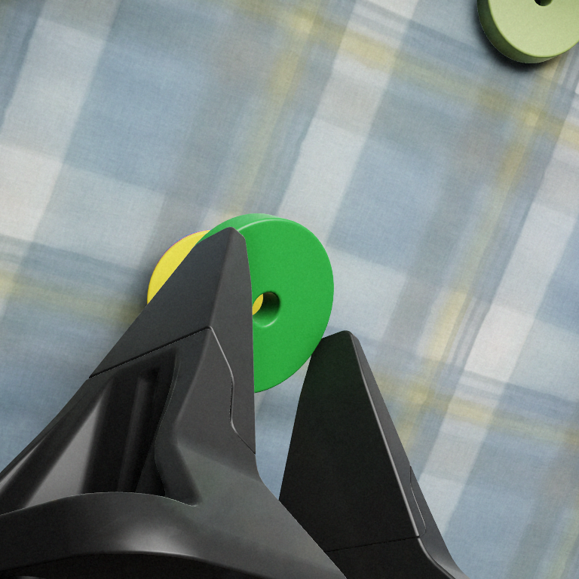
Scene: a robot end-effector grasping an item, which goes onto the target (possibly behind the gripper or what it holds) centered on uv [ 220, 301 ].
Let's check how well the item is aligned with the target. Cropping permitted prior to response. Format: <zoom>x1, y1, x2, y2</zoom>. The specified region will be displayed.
<zoom>40, 130, 350, 440</zoom>
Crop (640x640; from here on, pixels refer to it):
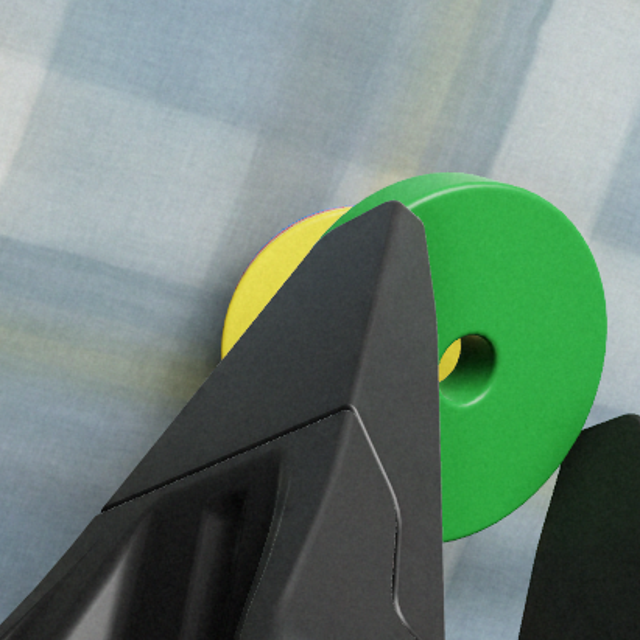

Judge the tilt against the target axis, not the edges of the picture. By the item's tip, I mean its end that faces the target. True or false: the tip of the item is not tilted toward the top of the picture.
False

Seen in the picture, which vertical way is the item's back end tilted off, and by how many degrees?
Down, 10°

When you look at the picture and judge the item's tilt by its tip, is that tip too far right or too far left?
The tip is too far left.

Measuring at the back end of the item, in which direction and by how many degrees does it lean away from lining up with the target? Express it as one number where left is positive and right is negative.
-26°

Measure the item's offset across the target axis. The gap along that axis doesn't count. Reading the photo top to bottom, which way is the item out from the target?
Toward the top

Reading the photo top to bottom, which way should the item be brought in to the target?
Toward the bottom

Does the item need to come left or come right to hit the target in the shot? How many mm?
Left, 4 mm

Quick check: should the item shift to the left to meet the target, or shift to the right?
It should shift to the left.

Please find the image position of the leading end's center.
(430, 351)

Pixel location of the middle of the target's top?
(372, 354)

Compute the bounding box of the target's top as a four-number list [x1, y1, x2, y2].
[219, 205, 516, 498]

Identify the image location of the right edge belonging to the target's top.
(517, 350)

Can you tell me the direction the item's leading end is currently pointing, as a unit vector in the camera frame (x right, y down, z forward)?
[-0.61, -0.26, 0.75]

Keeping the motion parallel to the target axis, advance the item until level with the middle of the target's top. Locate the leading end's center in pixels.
(401, 322)

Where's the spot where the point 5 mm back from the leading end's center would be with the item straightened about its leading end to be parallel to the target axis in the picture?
(436, 357)

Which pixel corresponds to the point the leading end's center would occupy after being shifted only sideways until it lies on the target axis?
(394, 391)
